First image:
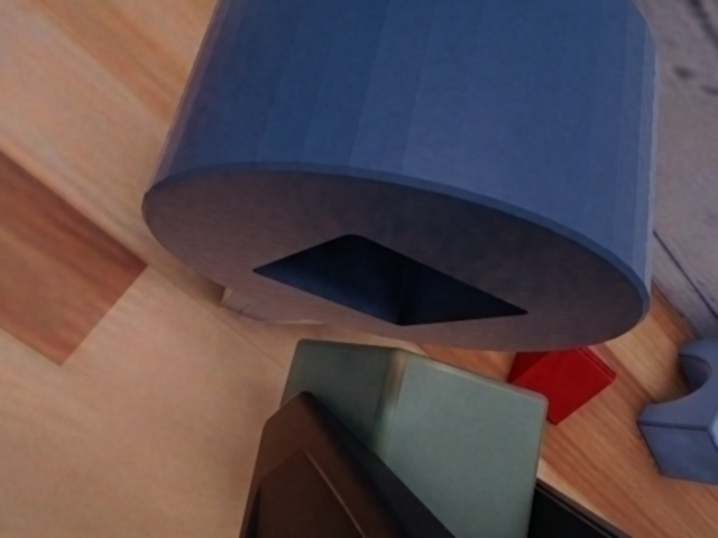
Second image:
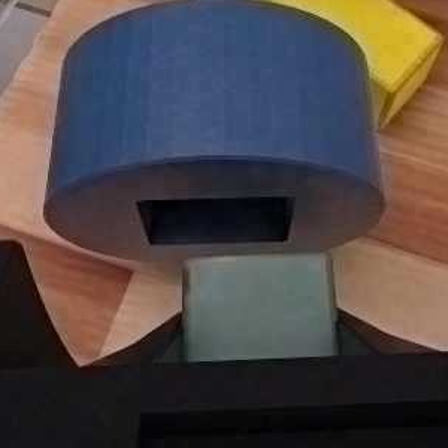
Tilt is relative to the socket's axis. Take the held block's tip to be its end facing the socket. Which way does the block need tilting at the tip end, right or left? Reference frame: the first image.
Left

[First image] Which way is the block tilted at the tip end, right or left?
Right

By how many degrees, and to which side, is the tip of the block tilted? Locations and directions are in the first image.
3° to the right

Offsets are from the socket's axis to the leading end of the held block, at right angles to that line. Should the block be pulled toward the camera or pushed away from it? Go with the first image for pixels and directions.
pulled

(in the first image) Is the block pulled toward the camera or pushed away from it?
pushed

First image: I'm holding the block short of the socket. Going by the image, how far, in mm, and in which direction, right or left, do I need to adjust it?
7.7 mm, left

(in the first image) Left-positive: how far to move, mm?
7.7 mm

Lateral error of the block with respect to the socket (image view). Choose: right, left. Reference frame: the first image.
Right

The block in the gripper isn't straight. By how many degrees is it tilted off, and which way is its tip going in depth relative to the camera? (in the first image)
4°, tip toward the camera
